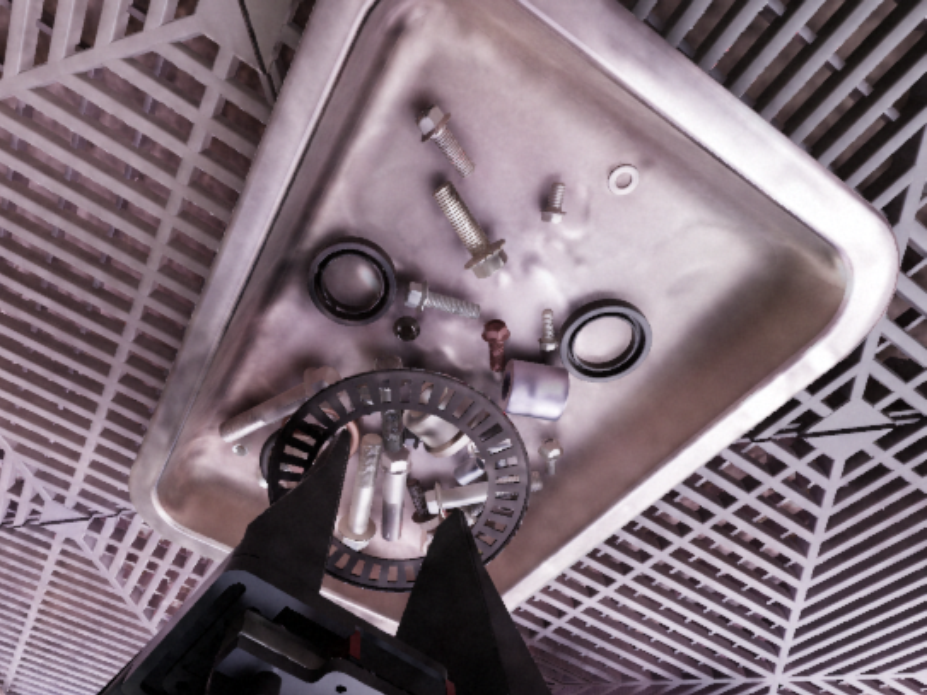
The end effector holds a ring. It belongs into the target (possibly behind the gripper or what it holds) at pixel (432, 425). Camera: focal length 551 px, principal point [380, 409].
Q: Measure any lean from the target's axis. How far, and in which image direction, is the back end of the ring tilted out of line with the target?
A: 4° to the right
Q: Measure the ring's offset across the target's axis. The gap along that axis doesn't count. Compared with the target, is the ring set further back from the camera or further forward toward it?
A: Further back
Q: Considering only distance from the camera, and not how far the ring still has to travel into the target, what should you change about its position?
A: Move it closer to the camera
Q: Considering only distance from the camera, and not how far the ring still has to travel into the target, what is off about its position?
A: It is too far from the camera
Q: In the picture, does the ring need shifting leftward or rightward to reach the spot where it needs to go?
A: It needs shifting rightward.
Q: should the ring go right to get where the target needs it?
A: yes
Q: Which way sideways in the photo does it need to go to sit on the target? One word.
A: right
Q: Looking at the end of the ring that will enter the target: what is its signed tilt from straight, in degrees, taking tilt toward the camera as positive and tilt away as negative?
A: -11°
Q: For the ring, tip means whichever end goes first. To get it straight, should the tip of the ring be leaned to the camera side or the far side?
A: Lean it 11° to the camera side.
